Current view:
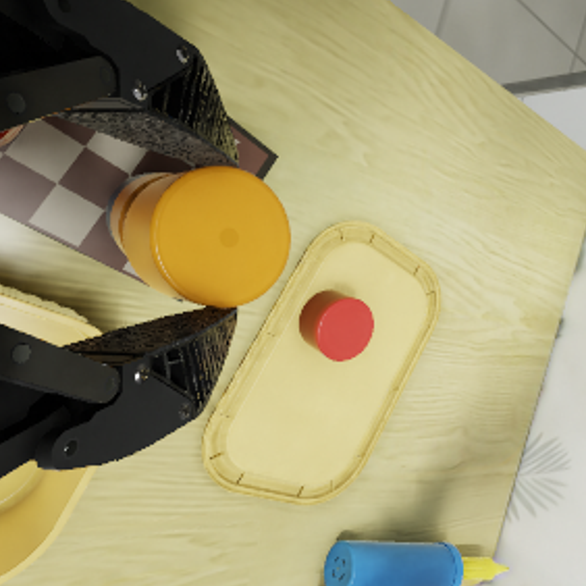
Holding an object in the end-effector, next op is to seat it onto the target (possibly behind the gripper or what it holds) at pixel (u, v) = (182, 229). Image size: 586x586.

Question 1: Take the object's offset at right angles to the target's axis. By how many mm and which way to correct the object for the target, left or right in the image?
4.0 mm right
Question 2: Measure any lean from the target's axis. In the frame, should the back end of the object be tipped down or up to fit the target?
down
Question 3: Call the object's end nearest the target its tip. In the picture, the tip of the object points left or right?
left
